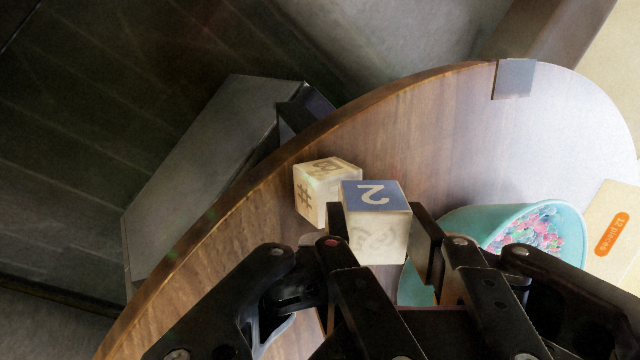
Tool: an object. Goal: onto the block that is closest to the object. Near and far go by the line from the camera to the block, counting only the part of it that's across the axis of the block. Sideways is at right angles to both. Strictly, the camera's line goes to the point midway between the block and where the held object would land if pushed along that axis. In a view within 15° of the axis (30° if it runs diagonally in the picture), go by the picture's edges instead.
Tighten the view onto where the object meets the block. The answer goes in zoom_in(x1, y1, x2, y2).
zoom_in(300, 120, 490, 310)
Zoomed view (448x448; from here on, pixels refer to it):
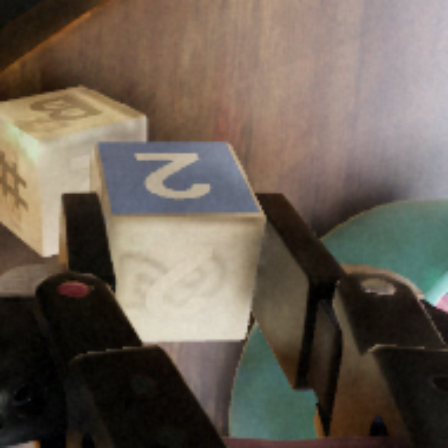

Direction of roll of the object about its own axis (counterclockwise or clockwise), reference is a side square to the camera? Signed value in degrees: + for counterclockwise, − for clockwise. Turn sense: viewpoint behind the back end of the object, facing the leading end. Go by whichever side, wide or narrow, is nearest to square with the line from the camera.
-18.6

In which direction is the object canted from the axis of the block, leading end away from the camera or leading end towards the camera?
away

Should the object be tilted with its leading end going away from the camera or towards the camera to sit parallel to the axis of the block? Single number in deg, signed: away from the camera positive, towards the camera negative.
-16.8

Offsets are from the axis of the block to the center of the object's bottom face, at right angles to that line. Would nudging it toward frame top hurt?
Yes

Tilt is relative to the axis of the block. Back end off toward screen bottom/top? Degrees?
Toward screen bottom, 22.5°

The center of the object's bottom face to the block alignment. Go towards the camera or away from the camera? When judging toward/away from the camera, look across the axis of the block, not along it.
towards

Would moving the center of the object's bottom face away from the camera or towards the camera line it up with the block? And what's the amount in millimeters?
3.4 mm towards

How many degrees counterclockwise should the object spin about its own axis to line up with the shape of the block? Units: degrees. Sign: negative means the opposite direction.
+1.5

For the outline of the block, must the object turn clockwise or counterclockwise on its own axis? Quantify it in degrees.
1.5 degrees counterclockwise

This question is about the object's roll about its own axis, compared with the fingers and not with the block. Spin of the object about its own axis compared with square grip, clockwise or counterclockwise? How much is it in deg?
0.4 degrees counterclockwise

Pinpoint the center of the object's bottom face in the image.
[155, 199]

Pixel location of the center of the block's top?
[96, 186]

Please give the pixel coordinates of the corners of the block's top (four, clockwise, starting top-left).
[37, 140], [148, 113], [148, 227], [43, 260]

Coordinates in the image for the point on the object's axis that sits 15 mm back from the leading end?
[166, 238]

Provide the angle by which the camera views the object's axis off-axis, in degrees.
33.5

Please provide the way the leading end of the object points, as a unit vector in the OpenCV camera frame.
[-0.05, -0.47, 0.88]

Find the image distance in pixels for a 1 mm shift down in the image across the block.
4.3

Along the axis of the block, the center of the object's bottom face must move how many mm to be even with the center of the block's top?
15.6 mm

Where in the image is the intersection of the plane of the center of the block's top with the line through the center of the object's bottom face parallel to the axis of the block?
[115, 176]

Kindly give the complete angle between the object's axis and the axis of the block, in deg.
27.8

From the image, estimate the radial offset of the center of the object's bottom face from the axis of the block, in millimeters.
5.5
